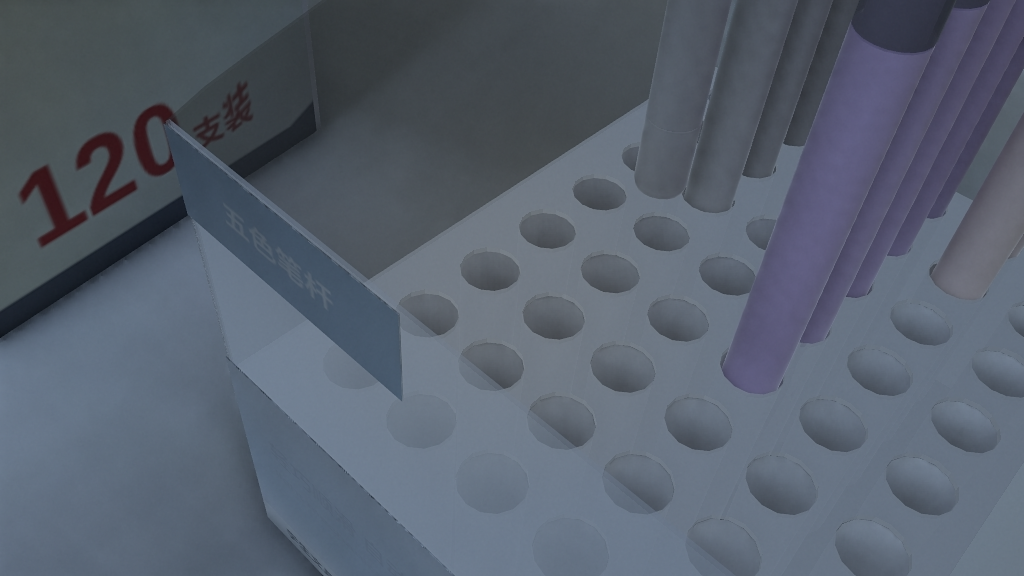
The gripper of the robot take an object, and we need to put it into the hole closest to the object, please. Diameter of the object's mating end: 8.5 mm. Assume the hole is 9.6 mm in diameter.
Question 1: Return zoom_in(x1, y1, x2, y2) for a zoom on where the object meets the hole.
zoom_in(500, 0, 760, 260)
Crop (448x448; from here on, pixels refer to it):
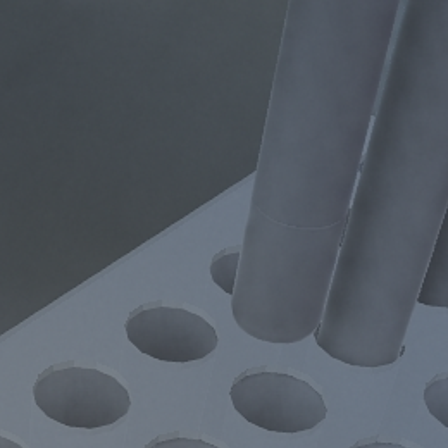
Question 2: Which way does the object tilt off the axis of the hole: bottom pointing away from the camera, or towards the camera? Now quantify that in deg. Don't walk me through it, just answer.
towards, 3 degrees
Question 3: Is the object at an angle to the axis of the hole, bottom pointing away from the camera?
no
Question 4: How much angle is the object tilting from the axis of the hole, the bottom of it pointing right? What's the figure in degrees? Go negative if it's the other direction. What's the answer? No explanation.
+1
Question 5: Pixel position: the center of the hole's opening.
(279, 398)
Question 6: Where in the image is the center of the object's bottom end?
(273, 321)
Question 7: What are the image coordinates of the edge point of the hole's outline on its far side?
(286, 366)
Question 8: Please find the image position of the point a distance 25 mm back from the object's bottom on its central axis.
(326, 80)
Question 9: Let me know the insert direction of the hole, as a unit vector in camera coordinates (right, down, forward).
[-0.06, 0.68, 0.73]
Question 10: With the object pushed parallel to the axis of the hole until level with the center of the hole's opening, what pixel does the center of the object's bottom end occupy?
(256, 396)
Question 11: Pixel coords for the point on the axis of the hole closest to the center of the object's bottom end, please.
(297, 323)
